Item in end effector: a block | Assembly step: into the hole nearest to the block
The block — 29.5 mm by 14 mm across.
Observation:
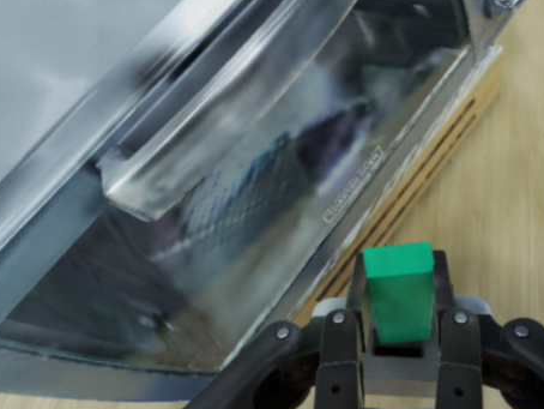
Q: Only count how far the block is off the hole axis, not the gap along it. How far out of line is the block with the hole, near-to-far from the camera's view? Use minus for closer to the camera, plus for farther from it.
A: +7 mm

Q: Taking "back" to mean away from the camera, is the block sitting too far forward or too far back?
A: too far back

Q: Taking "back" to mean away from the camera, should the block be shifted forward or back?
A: forward

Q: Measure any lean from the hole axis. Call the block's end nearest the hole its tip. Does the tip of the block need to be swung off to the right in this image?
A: No.

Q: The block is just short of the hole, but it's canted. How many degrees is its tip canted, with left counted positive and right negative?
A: -2°

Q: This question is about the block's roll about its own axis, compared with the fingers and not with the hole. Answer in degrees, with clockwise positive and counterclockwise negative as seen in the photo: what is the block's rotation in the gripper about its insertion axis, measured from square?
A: -6°

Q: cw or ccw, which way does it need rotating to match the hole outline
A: cw

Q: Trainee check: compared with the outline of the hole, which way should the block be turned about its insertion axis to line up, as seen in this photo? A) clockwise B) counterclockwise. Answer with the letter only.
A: A

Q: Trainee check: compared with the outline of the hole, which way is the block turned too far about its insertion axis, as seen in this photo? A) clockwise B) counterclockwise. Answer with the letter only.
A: B

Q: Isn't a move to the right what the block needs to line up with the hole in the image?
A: No

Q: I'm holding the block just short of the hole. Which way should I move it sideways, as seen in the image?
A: Left.
